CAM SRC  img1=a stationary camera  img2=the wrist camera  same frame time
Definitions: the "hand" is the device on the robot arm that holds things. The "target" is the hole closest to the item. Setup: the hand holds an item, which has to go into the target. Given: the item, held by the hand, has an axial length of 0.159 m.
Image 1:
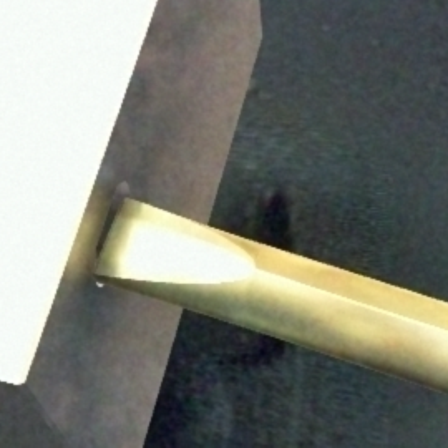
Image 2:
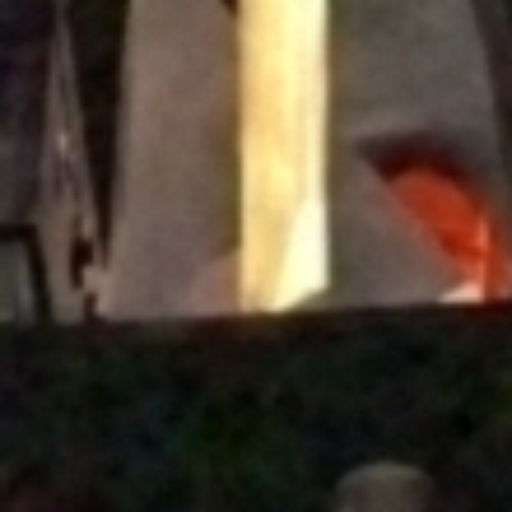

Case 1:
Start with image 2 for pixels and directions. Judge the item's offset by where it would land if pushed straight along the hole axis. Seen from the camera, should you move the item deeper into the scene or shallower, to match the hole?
Deeper
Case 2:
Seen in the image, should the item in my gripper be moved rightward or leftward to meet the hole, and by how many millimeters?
Leftward, 5.3 mm
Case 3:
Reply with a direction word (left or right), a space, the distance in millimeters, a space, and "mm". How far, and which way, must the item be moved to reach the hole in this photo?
left 5.3 mm
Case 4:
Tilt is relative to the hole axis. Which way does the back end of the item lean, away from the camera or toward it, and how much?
Away from the camera, 6.6 degrees.
